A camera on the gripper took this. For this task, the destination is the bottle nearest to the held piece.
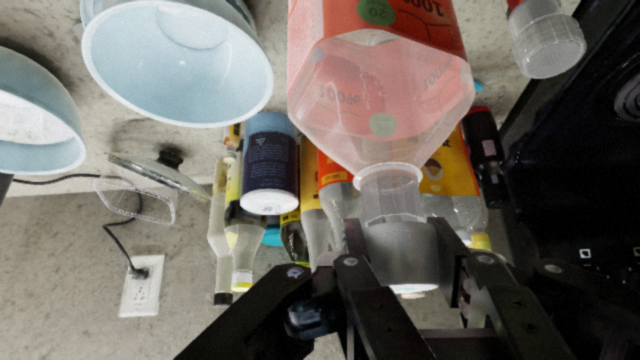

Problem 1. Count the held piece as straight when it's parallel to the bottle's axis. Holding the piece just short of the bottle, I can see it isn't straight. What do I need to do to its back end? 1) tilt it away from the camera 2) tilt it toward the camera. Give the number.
2
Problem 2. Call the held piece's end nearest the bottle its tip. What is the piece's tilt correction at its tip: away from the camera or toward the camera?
The tip needs 3° away from the camera.
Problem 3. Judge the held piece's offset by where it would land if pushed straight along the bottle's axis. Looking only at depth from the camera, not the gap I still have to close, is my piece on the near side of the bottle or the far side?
It's on the near side.
